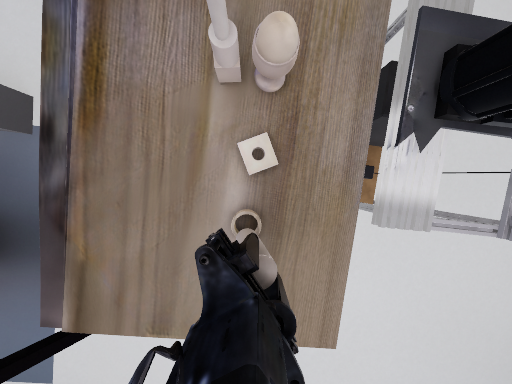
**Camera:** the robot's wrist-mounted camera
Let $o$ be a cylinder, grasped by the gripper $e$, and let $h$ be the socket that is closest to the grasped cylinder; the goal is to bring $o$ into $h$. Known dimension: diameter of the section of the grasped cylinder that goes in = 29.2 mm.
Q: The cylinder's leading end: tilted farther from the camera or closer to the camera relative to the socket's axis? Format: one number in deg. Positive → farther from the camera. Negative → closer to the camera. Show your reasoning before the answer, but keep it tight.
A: Leading end at (246, 239)
50 mm back along its center line: (252, 253)
If it were straight, that would be at (246, 256)
The difference has a component of 2.7 px closer to the camera
At about 0.94 px/mm, that's 2.7 / 0.94 = 2.9 mm
Its tail end leans asin(2.9 / 50) = 3° that way, so its leading end points farther from the camera
=> 3

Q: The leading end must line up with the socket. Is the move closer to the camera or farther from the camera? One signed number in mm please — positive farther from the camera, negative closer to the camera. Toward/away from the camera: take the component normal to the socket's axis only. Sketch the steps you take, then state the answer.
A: Leading end at (246, 239), socket at (246, 226)
Gap along the axis ≈ 3.0 mm
Pushed straight in, it lands at (246, 238)
Its miss has a component of 12.1 px farther from the camera
Scale that way ≈ 0.72 px/mm
Offset = 12.1 / 0.72 = 16.8 mm
=> -16.8

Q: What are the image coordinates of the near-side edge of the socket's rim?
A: (246, 214)

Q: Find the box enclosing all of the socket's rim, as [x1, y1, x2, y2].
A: [234, 214, 258, 238]

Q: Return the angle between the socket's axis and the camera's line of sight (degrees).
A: 16°

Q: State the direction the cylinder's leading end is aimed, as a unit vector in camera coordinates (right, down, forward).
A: [-0.17, -0.02, 0.99]

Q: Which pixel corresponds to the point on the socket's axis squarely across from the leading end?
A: (246, 226)
